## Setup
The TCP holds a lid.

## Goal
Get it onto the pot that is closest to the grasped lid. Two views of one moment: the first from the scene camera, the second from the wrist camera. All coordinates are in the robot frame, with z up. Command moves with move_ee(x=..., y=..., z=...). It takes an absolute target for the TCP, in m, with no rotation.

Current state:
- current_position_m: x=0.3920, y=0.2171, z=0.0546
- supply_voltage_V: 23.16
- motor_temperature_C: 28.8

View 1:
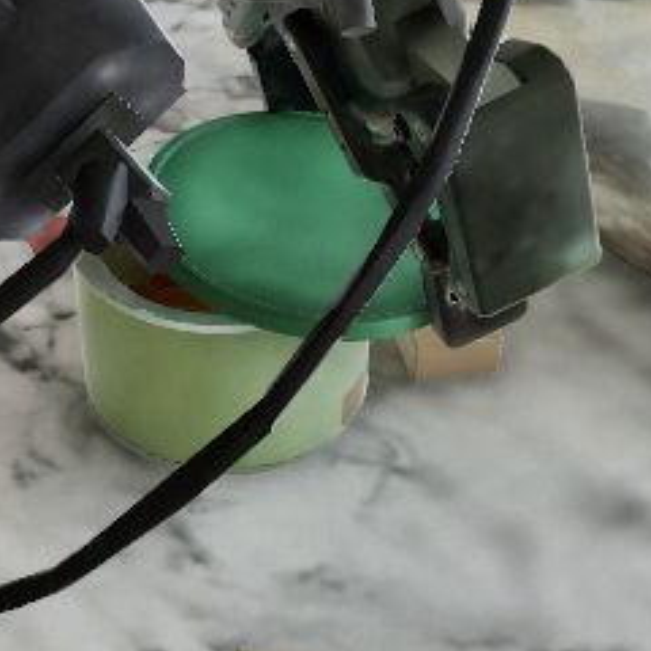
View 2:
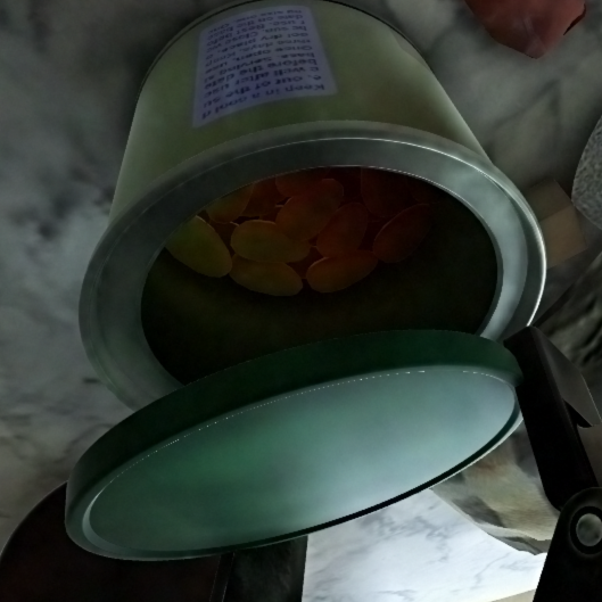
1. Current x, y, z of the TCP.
x=0.3920, y=0.2171, z=0.0546
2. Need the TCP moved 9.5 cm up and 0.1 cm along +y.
move_ee(x=0.3920, y=0.2181, z=0.1496)
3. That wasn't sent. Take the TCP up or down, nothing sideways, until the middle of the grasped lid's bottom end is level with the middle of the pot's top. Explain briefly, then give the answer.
Now at x=0.3920, y=0.2171, z=0.0546
Move by x=0.0000, y=0.0000, z=-0.0095
x: 0.3920 + 0.0000 = 0.3920
y: 0.2171 + 0.0000 = 0.2171
z: 0.0546 - 0.0095 = 0.0451
=> move_ee(x=0.3920, y=0.2171, z=0.0451)
